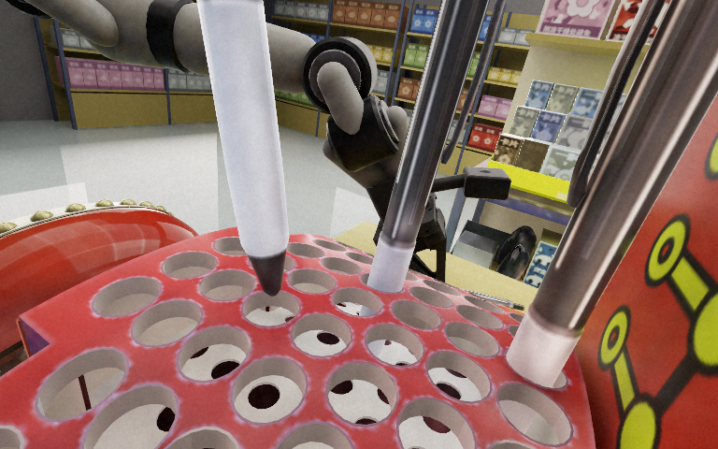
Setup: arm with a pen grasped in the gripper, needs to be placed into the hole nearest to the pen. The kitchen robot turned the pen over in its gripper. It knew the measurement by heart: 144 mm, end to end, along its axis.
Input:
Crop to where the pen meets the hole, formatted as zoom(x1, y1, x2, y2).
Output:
zoom(180, 170, 370, 360)
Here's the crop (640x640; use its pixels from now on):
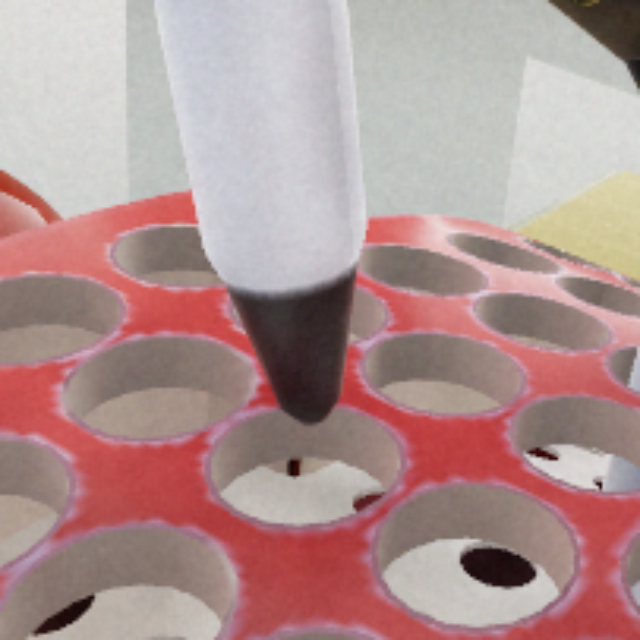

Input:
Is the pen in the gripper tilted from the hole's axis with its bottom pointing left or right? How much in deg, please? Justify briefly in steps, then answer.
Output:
Bottom at (312, 414)
20 mm back along its center line: (273, 143)
If it were straight, that would be at (330, 151)
The difference has a component of 58.3 px left
At about 16.67 px/mm, that's 58.3 / 16.67 = 3.5 mm
Its rear end leans asin(3.5 / 20) = 10° that way, so its bottom points right
So: Right, 10 degrees

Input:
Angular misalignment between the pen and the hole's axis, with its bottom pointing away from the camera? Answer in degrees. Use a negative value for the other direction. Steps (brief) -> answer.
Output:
If it were straight, the pen would be seen about 53° from end-on
It's seen about 57° from end-on
Its rear end leans 57 - 53 = 4° away from the camera, so its bottom points toward the camera
So: -4

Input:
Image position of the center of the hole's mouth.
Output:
(309, 463)

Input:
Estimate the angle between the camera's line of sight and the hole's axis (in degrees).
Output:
51 degrees

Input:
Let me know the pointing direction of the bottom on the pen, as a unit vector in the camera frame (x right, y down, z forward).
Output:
[0.03, 0.92, 0.39]

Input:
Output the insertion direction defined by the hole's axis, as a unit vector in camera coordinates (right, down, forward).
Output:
[-0.16, 0.90, 0.42]

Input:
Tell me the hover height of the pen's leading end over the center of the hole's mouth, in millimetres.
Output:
4.4 mm

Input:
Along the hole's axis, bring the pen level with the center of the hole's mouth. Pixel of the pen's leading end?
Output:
(309, 465)
